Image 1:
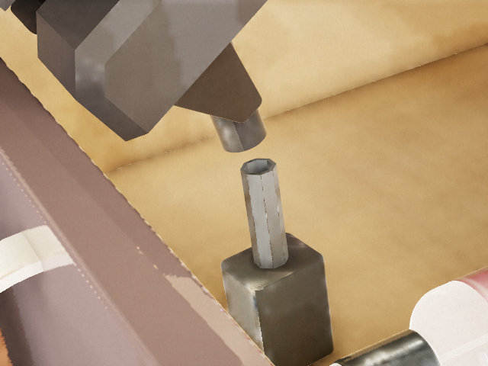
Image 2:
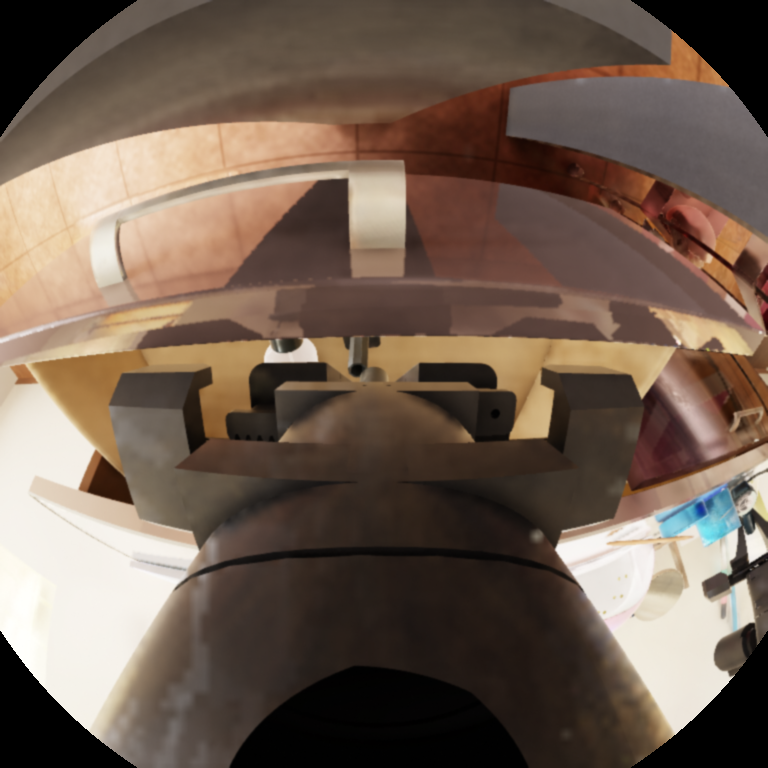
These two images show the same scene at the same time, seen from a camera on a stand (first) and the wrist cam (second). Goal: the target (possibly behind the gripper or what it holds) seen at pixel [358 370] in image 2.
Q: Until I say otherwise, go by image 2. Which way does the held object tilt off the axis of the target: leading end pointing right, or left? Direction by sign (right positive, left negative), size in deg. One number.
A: 1

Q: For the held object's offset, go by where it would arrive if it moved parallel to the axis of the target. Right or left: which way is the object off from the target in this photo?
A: It's off to the right.

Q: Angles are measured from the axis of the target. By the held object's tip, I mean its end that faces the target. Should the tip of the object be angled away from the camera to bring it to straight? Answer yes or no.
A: no

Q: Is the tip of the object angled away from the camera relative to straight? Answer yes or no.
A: yes
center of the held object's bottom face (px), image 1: (244, 138)
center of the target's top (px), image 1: (258, 166)
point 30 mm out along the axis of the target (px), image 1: (247, 89)
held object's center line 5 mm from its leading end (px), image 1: (239, 126)
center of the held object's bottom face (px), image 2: (374, 378)
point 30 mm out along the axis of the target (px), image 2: (356, 408)
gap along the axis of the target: 7 mm
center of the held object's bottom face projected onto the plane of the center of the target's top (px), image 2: (374, 370)
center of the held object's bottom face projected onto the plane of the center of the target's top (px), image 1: (246, 155)
